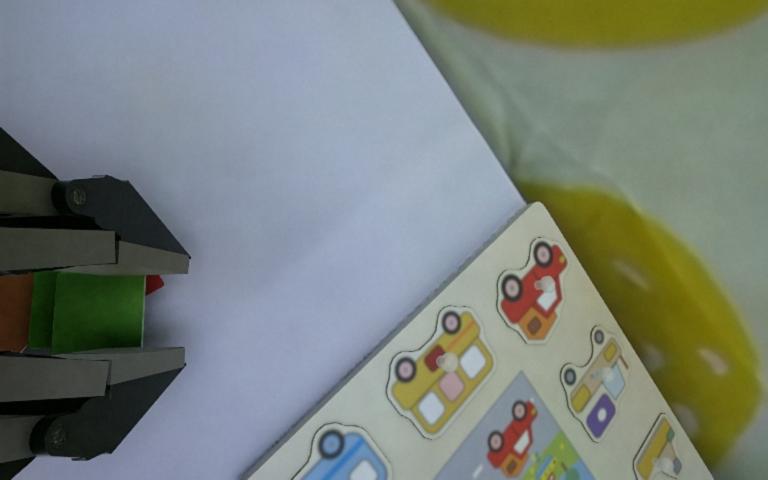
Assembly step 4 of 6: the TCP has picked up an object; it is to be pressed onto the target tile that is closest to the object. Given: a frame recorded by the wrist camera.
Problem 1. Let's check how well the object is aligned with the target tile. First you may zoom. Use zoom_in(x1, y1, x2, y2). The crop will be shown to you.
zoom_in(0, 190, 270, 460)
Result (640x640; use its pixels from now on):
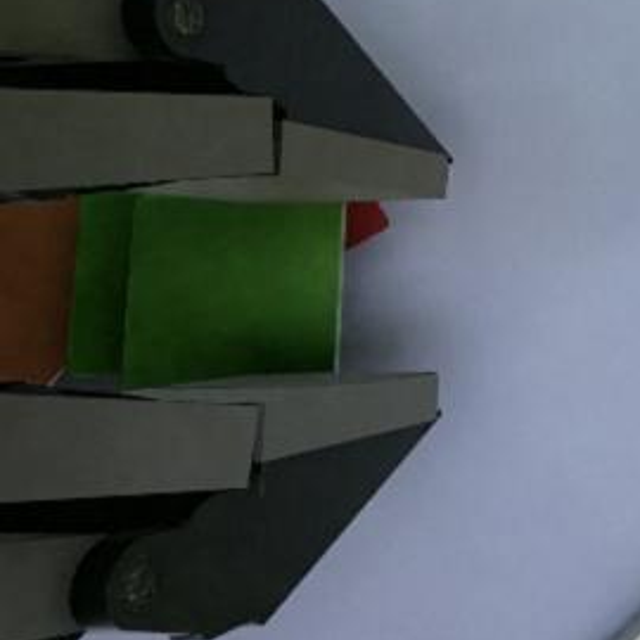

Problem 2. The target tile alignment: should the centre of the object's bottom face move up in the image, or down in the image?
up

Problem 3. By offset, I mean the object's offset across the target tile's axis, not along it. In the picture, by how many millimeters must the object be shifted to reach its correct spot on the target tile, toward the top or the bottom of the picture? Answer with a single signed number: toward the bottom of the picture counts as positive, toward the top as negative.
-1.2 mm
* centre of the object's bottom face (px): (241, 289)
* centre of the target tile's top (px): (182, 281)
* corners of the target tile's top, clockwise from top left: (80, 190), (289, 193), (279, 368), (64, 378)
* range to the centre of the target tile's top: 19.7 cm
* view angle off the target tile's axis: 4 deg
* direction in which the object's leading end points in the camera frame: [-0.25, 0.14, 0.96]

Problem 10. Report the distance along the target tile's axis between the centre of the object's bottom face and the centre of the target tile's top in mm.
Can't tell exactly from nearly end-on: about 2 to 22 mm. A side view would help.
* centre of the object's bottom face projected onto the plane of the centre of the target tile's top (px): (244, 290)
